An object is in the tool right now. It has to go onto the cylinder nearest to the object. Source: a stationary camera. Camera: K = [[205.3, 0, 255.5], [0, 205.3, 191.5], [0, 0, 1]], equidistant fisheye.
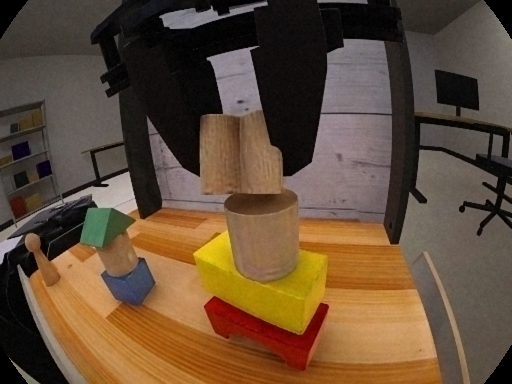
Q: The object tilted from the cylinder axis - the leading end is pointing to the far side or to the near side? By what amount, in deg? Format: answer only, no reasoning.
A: Near side, 16°
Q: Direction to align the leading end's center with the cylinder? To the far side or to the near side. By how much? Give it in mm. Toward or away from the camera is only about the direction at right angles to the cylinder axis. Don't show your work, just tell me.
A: Far side, 6 mm
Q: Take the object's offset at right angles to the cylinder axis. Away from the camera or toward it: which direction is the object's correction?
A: Away from the camera.
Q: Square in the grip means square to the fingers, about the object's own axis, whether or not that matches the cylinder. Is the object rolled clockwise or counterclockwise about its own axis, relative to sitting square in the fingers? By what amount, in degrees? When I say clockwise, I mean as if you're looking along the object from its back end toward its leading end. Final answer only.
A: Counterclockwise, 10°
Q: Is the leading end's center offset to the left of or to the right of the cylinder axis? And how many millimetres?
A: Left, 5 mm
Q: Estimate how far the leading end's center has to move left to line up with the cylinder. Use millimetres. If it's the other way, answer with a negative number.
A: -5
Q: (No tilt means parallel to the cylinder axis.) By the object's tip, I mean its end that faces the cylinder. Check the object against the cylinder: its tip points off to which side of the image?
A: Left
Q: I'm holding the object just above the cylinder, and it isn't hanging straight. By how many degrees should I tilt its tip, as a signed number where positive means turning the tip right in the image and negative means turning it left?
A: 5°
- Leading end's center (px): [245, 191]
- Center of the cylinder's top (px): [260, 198]
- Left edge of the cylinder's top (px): [223, 202]
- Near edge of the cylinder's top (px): [263, 214]
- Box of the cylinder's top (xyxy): [223, 186, 298, 215]
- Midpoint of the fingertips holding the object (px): [250, 156]
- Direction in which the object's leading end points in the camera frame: [0.03, 1.00, 0.06]
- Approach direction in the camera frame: [0.10, 0.94, 0.33]
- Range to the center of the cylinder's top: 7.8 cm
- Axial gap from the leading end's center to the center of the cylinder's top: 5 mm
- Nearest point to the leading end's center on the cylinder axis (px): [259, 185]
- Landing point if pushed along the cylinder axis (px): [247, 206]
